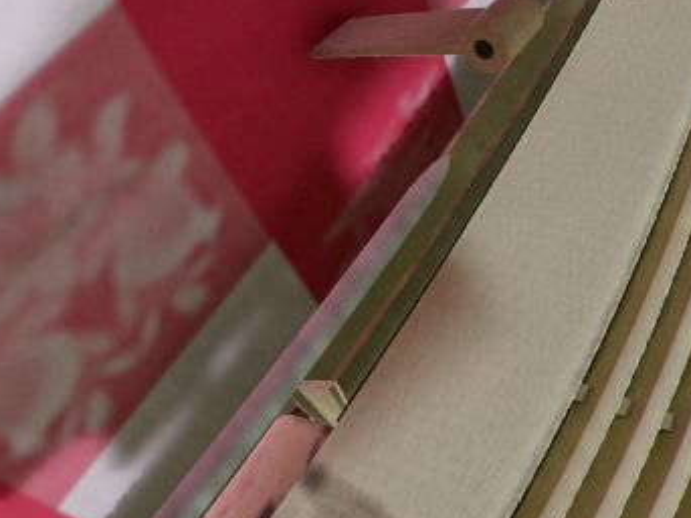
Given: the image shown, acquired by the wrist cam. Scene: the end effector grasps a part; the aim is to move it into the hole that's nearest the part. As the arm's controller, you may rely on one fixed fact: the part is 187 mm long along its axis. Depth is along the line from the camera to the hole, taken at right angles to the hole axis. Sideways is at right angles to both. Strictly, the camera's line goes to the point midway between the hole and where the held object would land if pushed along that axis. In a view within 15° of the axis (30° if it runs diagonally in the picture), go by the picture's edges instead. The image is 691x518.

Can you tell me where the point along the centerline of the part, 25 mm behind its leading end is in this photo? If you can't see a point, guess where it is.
(387, 240)

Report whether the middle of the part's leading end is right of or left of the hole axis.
right

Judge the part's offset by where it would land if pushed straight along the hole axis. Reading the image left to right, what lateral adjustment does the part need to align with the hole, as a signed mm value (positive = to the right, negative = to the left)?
-9 mm

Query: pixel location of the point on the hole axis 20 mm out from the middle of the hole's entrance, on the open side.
(438, 96)

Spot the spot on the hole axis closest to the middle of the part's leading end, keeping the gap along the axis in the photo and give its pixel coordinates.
(405, 132)

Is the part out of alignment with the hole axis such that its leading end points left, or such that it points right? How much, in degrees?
3° left

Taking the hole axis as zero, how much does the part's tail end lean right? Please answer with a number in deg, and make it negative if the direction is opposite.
3

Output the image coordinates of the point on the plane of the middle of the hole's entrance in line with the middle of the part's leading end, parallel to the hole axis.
(522, 68)

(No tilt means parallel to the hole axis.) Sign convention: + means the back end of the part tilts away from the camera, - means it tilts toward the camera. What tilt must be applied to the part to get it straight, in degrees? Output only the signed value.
+6

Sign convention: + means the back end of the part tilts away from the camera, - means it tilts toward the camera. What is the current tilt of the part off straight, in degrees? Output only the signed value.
-6

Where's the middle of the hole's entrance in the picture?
(483, 49)

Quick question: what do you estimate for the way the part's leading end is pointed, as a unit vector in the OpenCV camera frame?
[0.47, -0.53, 0.70]

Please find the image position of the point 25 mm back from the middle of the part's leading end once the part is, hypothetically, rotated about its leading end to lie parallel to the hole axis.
(374, 241)
